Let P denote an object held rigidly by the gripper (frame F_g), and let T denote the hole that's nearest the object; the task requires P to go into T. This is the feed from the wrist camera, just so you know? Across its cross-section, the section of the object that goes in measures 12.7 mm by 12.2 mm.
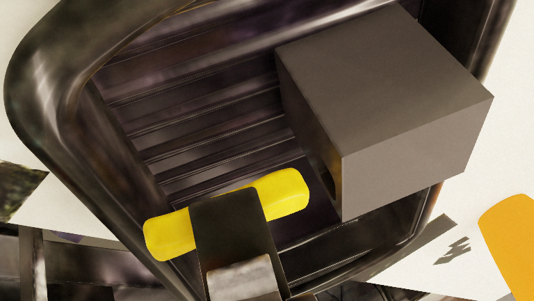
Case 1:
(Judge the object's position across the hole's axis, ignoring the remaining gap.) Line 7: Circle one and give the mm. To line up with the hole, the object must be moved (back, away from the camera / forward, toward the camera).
Back, away from the camera, 2.8 mm
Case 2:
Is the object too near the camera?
Yes
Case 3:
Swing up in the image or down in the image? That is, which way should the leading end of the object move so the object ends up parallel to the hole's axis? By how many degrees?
1° up
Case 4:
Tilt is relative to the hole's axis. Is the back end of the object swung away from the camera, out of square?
No
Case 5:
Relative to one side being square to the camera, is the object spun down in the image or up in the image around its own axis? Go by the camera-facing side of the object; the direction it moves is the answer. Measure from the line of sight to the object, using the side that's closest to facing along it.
up
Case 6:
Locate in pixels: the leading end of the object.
(305, 185)
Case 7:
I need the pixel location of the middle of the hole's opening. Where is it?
(326, 176)
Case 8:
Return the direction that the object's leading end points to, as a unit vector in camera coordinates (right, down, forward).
[0.93, -0.33, 0.16]
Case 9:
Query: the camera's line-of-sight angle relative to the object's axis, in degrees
77
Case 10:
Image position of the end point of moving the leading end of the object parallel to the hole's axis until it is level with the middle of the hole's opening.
(327, 176)
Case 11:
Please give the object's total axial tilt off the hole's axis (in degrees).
4
